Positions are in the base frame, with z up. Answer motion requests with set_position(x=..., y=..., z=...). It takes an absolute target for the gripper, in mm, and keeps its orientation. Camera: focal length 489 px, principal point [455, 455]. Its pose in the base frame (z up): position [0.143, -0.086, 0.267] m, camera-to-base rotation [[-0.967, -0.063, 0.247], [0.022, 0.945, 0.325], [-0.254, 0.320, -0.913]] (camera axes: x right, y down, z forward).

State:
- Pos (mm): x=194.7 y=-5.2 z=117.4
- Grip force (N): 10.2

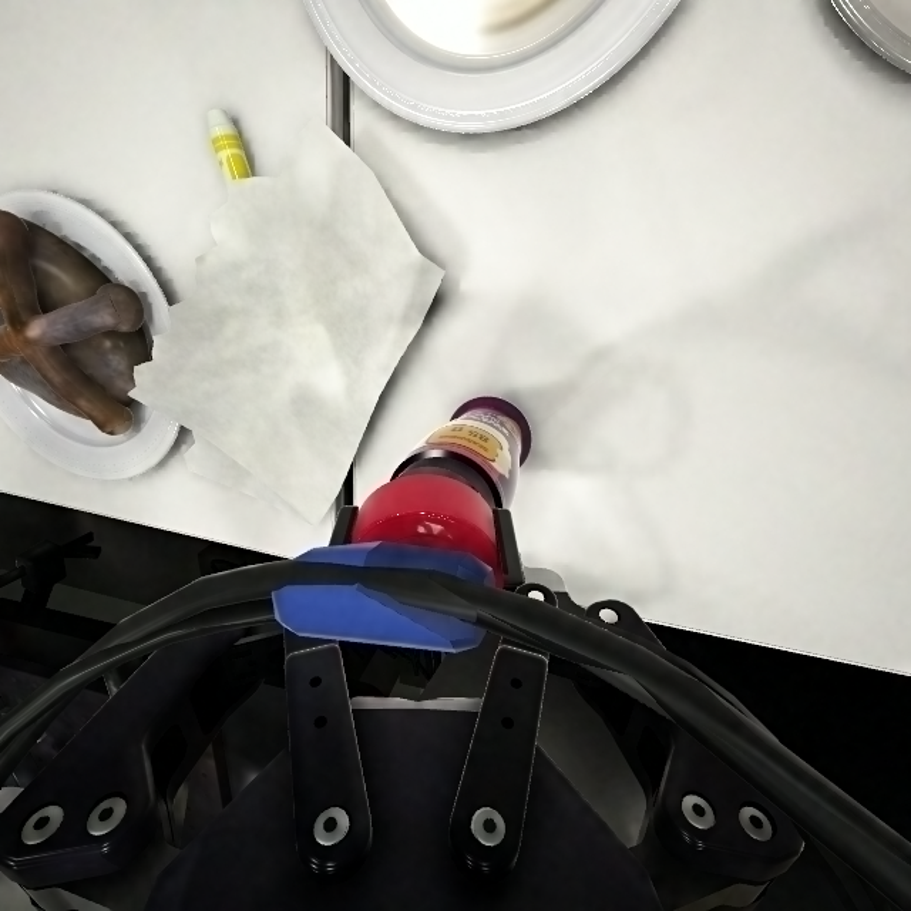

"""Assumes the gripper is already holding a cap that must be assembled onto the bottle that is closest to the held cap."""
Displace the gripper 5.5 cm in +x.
set_position(x=249.7, y=-5.2, z=117.4)
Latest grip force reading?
10.2 N
